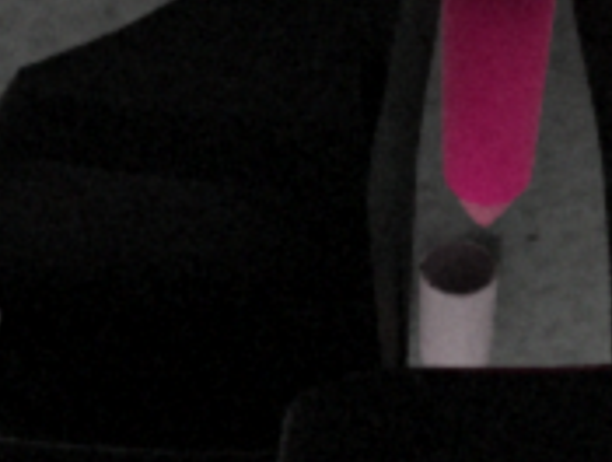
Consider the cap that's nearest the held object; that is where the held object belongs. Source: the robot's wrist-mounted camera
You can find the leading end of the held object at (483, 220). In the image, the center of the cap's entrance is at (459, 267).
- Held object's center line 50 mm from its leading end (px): (492, 89)
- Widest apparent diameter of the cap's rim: 70 px
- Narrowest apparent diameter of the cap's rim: 51 px
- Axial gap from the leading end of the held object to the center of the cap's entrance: 23.1 mm
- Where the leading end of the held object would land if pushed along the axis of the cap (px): (479, 287)

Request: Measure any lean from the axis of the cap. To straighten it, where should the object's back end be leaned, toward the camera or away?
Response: It should be leaned away from the camera.

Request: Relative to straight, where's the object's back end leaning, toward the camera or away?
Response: It's leaning toward the camera.

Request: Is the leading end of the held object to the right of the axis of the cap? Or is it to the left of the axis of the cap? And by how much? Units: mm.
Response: Right, 4.4 mm

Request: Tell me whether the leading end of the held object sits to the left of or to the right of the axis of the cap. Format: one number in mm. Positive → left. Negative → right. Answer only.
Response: -4.4

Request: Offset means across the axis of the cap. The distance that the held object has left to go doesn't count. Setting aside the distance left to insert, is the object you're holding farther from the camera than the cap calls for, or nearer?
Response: Nearer

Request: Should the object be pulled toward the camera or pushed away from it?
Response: pushed
